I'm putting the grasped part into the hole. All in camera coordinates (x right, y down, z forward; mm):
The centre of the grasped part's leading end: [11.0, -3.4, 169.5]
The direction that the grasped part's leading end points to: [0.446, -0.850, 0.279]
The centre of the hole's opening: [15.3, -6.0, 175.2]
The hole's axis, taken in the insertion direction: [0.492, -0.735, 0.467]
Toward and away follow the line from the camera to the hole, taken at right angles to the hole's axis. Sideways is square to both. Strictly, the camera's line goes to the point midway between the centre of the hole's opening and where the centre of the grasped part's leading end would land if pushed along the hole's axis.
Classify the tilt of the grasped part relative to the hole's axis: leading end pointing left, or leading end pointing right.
Left
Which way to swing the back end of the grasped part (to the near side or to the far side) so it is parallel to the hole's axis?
Near side
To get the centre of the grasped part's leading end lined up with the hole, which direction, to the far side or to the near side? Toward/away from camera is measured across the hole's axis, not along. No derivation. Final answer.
Far side
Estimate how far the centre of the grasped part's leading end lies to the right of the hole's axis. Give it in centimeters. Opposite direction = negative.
-0.20
